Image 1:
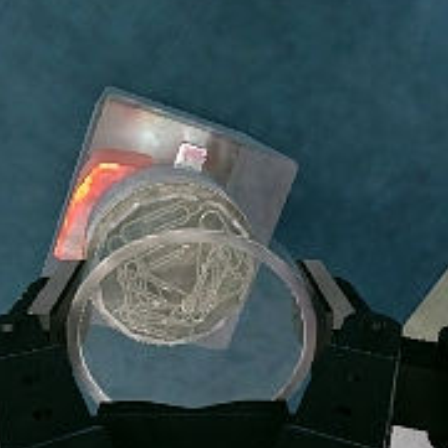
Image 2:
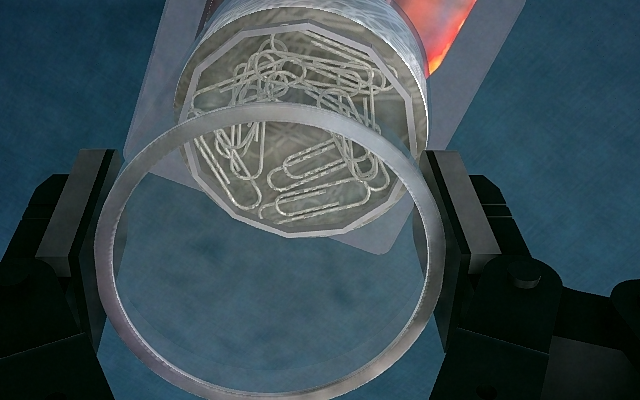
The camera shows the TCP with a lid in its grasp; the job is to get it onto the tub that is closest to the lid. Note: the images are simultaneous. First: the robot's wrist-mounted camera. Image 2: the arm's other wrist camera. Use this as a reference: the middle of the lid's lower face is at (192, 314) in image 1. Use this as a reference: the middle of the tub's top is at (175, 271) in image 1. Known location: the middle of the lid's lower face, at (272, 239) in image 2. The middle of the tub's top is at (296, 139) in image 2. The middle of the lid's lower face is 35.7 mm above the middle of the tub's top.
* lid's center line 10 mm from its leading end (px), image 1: (192, 338)
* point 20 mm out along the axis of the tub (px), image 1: (183, 298)
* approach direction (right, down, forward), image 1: [-0.19, -0.23, 0.95]
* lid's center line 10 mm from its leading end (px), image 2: (272, 266)
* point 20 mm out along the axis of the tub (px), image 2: (284, 184)
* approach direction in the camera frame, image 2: [0.10, -0.52, 0.85]
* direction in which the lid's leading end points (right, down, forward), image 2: [-0.06, -0.43, 0.90]
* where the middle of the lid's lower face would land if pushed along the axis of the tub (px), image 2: (295, 150)
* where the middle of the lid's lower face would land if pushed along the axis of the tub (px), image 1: (175, 263)

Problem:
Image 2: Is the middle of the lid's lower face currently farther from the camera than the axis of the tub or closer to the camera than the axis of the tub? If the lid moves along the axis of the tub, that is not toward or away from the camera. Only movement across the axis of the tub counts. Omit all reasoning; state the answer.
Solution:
farther

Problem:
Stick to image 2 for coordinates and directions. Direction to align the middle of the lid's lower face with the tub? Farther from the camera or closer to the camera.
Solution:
closer

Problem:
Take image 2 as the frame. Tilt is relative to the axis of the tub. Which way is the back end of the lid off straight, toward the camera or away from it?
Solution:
Toward the camera, by 9°.

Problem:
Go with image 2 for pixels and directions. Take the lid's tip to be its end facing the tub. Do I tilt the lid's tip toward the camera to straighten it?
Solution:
Yes.
